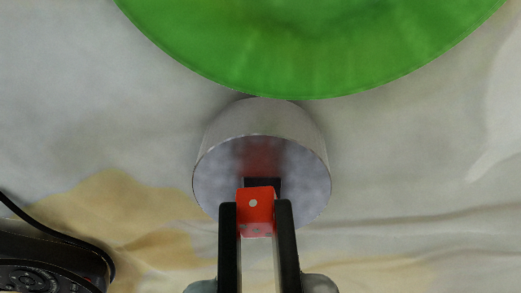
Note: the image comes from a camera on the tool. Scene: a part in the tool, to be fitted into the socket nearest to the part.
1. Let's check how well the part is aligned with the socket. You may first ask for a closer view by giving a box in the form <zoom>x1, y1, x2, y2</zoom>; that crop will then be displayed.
<zoom>220, 160, 320, 260</zoom>
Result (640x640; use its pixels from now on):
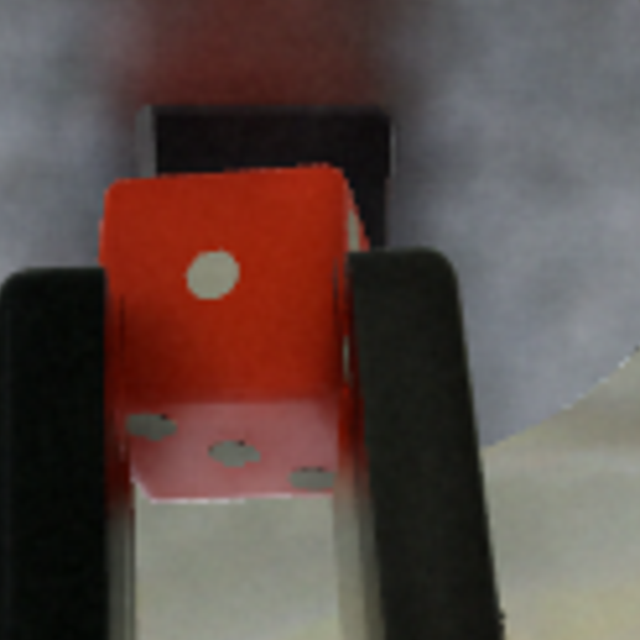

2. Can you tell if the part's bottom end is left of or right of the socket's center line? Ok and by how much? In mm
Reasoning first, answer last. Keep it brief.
Leading end at (248,226), socket at (265,199)
Gap along the axis ≈ 2.3 mm
Pushed straight in, it lands at (249,201)
Its miss has a component of 15.6 px left
Scale that way ≈ 15.35 px/mm
Offset = 15.6 / 15.35 = 1.0 mm
Answer: 1.0 mm left

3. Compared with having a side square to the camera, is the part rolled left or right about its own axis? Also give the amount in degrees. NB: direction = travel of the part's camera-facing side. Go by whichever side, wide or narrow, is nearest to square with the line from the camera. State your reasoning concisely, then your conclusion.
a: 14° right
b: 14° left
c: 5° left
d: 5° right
Across its leading end, its midline runs from (133,234) to (365,218)
Square to the camera, that would run from (129,218) to (367,234)
So it's rolled about 14° left
Answer: b

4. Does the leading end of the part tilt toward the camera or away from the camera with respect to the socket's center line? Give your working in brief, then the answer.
Leading end at (248,226)
10 mm back along its center line: (238,369)
If it were straight, that would be at (240,345)
The difference has a component of 28.2 px away from the camera
At about 11.16 px/mm, that's 28.2 / 11.16 = 2.5 mm
Its back end leans asin(2.5 / 10) = 14° that way, so its leading end points toward the camera
Answer: Toward

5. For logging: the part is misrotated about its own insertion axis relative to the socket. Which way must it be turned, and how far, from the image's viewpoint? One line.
clockwise 10 degrees

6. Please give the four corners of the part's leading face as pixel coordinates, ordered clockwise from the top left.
(101,171), (343,154), (386,278), (162,291)

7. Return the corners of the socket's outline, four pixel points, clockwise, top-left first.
(132,102), (394,105), (390,290), (146,286)

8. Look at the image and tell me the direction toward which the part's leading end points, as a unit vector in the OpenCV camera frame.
[0.05, -0.78, 0.62]

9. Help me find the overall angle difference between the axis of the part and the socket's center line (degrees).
15
